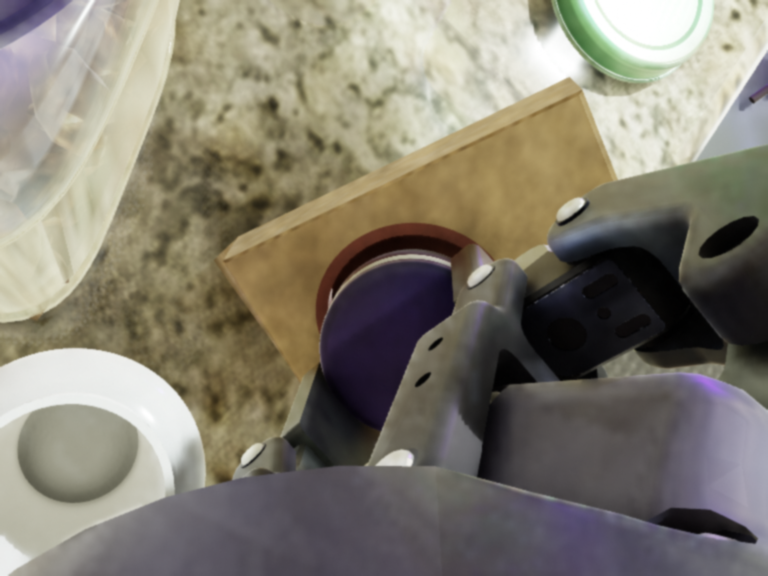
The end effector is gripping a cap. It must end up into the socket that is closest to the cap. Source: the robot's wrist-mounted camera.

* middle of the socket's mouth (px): x=413, y=315
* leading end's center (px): x=412, y=332
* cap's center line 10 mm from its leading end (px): x=411, y=347
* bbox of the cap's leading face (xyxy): [327, 249, 498, 411]
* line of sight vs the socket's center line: 27 degrees
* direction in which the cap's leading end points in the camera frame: [0.06, -0.26, 0.96]
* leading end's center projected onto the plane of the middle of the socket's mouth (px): x=413, y=314

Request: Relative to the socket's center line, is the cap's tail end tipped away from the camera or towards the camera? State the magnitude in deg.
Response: towards, 10 degrees

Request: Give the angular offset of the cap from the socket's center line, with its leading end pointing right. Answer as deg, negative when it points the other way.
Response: 1

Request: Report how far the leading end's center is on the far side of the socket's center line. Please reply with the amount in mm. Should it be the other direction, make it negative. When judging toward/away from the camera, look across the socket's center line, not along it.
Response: -0.3
